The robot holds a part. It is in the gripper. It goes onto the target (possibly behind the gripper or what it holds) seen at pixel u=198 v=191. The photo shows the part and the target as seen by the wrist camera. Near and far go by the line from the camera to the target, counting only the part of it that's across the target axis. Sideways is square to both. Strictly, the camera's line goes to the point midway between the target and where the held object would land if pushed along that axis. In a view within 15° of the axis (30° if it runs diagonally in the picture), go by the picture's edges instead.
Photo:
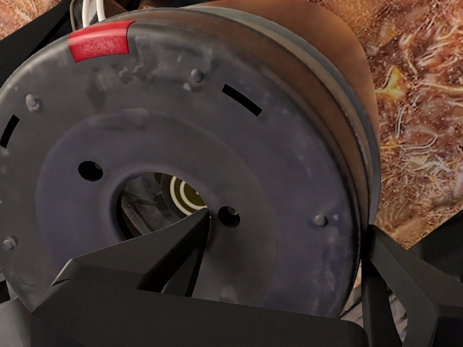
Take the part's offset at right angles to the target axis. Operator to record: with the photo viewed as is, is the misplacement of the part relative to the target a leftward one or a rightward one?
Leftward
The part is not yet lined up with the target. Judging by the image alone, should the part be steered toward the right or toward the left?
Toward the right
